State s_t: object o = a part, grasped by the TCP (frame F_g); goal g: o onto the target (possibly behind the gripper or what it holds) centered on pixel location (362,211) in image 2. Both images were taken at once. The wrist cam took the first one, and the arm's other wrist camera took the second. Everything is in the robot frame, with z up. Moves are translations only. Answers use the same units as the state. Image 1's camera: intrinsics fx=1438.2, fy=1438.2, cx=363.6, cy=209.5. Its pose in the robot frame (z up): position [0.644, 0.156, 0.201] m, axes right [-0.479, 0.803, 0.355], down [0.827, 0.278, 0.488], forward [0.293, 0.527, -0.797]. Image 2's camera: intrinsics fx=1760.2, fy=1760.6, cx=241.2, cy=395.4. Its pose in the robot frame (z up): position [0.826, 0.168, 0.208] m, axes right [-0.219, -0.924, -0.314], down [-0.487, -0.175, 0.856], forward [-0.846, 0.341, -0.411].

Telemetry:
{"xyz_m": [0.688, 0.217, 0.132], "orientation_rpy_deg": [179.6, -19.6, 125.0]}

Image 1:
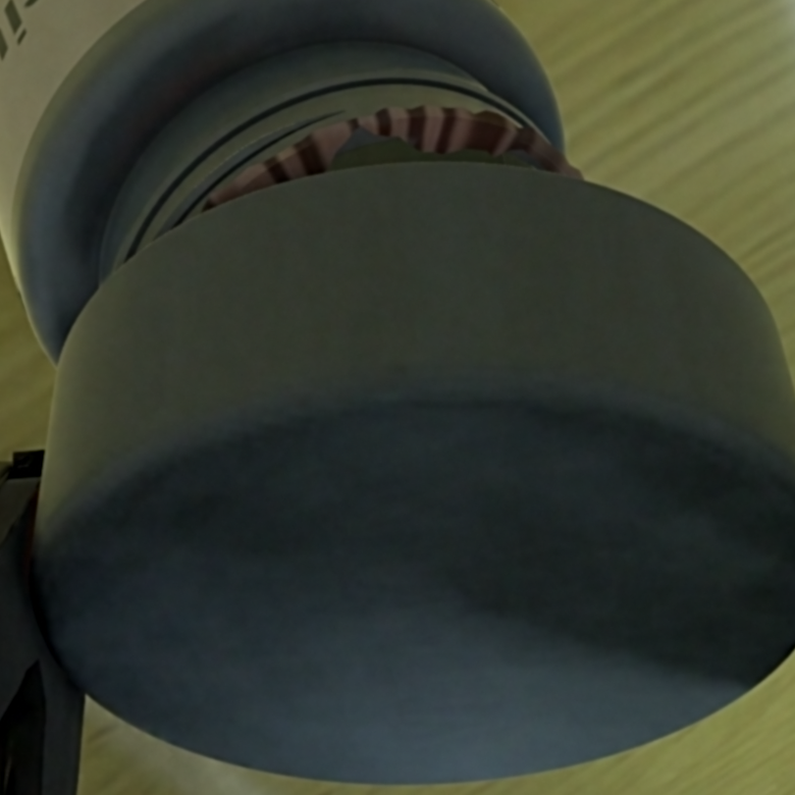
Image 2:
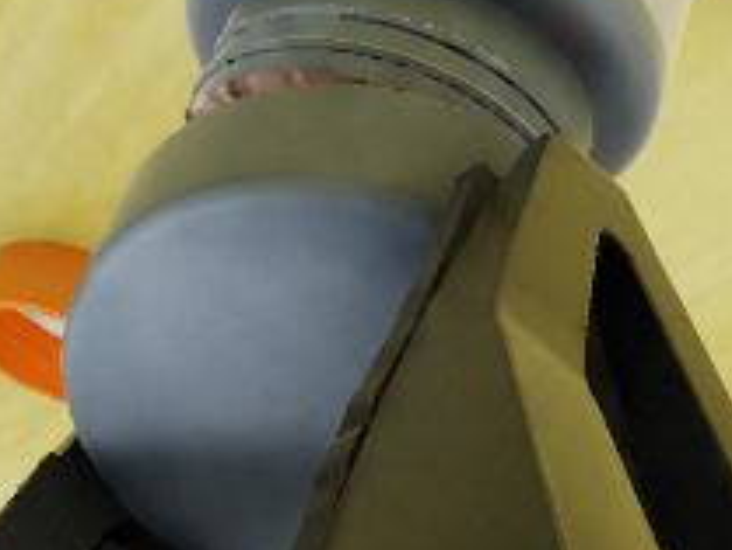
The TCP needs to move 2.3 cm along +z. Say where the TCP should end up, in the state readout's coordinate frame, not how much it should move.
[0.688, 0.217, 0.155]
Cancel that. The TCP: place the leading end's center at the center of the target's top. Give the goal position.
[0.689, 0.220, 0.121]
